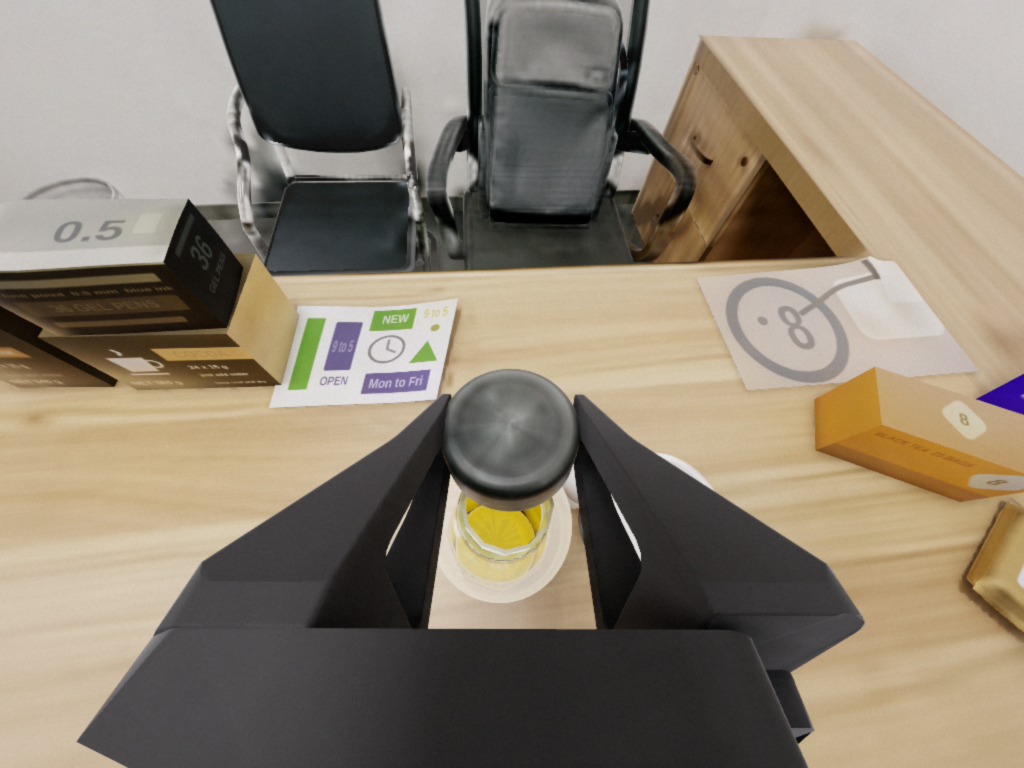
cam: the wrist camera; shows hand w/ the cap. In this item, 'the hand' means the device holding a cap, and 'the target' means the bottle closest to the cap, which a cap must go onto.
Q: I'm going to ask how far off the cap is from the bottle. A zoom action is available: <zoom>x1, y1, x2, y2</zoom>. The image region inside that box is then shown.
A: <zoom>350, 350, 600, 600</zoom>
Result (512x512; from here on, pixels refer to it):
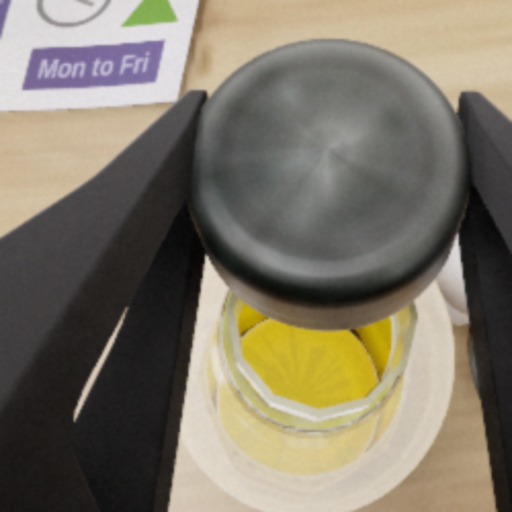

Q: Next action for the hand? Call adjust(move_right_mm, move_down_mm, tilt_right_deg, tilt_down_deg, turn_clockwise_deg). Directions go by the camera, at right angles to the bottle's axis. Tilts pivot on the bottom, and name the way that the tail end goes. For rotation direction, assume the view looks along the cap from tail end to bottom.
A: adjust(0.6, 12.7, 4, 4, 0)

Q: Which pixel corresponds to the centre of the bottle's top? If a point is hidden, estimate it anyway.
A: [322, 312]

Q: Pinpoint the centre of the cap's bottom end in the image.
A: [328, 197]

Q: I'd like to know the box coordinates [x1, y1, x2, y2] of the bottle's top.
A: [228, 220, 417, 415]

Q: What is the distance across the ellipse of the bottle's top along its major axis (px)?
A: 197

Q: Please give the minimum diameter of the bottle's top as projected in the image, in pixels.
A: 188

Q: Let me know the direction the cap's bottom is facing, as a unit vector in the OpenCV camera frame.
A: [0.01, 0.52, 0.85]

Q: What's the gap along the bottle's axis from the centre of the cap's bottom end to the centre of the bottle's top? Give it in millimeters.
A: Hard to tell from nearly end-on: about 26 to 42 mm. A side view would help.

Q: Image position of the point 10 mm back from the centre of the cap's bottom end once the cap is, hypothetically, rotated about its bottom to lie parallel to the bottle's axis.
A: [332, 176]

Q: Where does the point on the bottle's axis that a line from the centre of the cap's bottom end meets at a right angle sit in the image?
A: [332, 277]

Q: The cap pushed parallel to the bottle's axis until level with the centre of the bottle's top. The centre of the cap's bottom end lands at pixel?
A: [319, 244]
